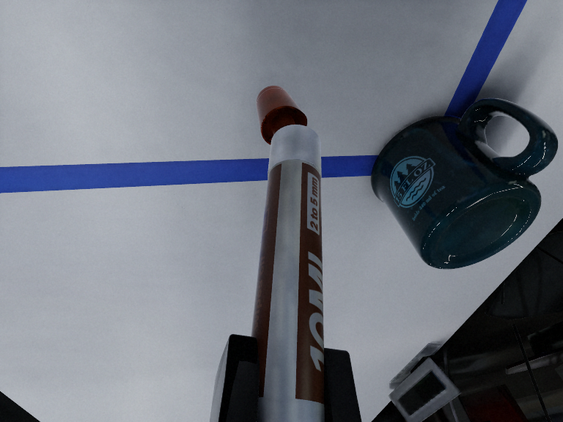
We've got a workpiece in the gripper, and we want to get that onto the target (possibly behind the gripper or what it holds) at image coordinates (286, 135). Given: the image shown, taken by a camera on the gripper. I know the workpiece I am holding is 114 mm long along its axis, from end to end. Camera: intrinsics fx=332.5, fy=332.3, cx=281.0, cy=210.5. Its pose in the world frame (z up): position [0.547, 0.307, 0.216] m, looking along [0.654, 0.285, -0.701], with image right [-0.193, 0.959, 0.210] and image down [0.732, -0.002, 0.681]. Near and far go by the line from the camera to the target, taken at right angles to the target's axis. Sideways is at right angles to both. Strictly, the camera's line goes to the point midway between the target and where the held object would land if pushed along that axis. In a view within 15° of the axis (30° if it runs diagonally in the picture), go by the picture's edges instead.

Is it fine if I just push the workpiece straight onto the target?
No. Swing the workpiece's tail end 17.6° right and 3.3° closer to the camera, pivoting on its leading end. Shift the workpiece 2 mm left and 1 mm farther from the camera. Then guide it straight on.
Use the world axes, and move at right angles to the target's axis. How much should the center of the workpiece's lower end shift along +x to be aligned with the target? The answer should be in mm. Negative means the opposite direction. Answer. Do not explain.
2
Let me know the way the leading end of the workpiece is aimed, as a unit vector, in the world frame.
[-0.21, 0.23, -0.95]
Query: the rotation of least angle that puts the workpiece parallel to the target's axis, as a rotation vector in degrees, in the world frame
[-13, -12, 0]
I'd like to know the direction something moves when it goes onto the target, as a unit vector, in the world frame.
[0.00, 0.00, -1.00]
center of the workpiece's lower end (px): (295, 144)
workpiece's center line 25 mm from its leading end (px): (293, 198)
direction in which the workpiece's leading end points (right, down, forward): [0.06, -0.80, 0.59]
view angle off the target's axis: 33.7°
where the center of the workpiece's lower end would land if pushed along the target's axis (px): (289, 130)
